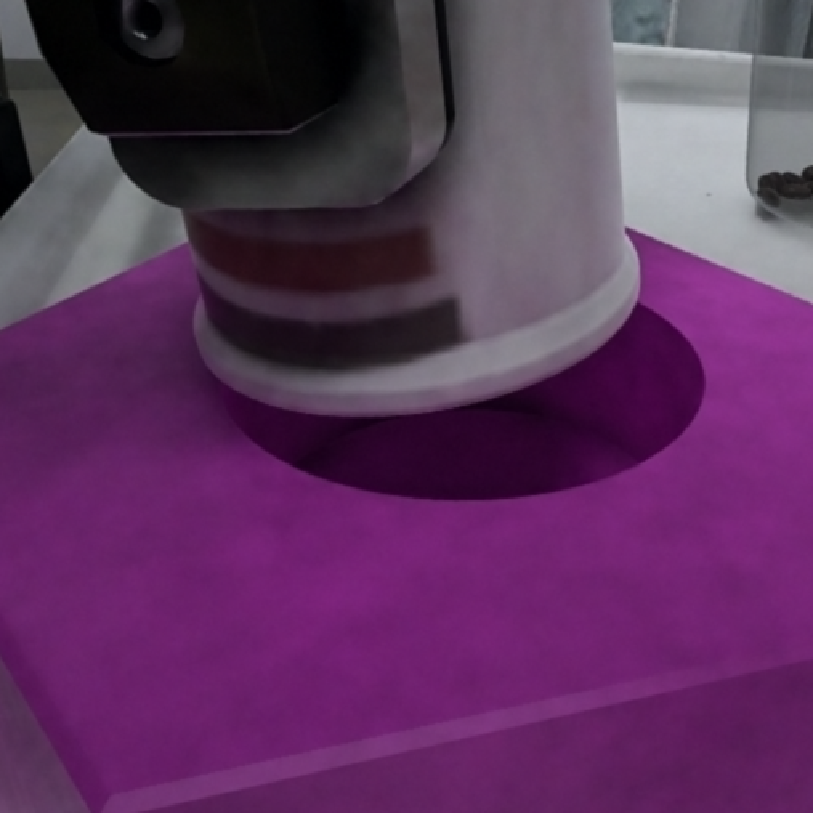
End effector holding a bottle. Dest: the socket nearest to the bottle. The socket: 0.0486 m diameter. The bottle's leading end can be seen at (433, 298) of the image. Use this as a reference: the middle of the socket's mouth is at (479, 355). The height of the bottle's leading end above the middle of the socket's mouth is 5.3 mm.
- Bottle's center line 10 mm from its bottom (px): (420, 210)
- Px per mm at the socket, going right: 9.6
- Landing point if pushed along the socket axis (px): (431, 342)
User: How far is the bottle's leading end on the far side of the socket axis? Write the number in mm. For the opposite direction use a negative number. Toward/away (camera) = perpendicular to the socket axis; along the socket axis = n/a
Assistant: 2.8
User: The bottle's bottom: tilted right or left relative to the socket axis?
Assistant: Right
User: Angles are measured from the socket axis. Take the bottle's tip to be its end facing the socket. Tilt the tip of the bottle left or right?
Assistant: Left
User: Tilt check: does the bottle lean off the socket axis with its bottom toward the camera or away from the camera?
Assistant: Away
